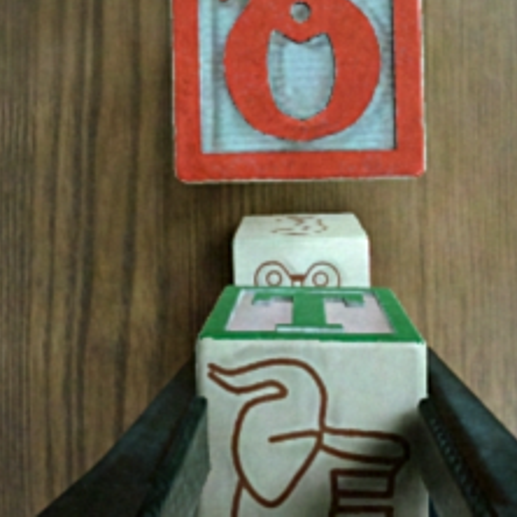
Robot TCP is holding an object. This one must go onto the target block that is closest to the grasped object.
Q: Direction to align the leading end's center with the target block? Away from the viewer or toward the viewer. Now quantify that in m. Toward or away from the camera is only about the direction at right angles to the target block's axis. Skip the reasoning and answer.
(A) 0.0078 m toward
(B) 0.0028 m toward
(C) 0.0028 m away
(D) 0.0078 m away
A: B
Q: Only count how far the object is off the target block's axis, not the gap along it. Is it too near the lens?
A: No
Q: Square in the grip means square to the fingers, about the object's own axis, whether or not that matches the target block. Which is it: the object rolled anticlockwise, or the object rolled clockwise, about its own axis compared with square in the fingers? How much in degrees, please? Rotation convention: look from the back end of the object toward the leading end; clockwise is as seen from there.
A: Clockwise, 2 degrees
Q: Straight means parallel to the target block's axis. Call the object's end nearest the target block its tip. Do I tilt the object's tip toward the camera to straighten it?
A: Yes.
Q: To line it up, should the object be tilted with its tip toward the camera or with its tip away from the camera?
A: Tilt it 4° with its tip toward the camera.
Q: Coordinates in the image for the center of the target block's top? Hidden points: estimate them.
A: [302, 307]
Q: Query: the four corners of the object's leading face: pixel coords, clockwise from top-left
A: [225, 284], [391, 286], [393, 465], [222, 460]
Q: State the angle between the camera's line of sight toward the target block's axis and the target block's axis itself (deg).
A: 19 degrees
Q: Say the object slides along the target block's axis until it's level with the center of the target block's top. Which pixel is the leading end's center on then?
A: [304, 320]
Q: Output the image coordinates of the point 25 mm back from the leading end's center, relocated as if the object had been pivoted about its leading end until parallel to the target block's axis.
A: [313, 458]
